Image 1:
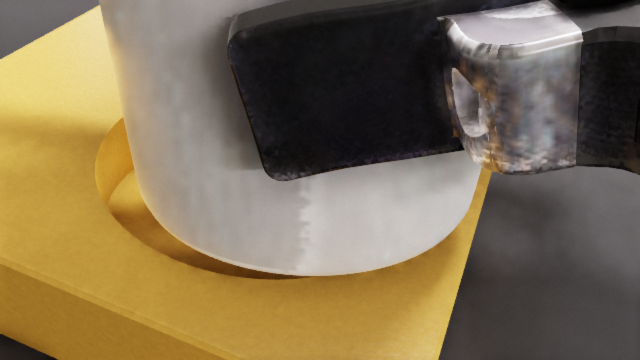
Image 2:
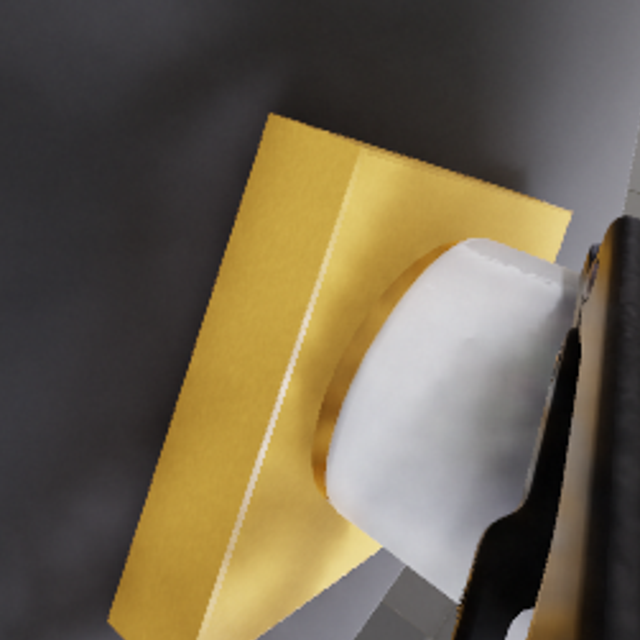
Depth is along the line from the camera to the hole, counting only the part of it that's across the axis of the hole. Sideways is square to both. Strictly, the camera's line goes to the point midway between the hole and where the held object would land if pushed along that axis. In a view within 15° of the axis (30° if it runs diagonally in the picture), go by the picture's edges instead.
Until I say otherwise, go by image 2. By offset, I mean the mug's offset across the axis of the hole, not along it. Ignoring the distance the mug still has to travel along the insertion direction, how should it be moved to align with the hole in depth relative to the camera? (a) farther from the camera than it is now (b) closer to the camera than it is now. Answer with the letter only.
a
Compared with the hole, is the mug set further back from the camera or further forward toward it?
Further forward
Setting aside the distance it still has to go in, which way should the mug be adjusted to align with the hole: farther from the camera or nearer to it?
Farther
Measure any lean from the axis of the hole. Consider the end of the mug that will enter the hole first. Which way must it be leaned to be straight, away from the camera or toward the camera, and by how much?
Away from the camera, 7°
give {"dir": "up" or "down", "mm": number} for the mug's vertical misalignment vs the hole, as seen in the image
{"dir": "up", "mm": 0.9}
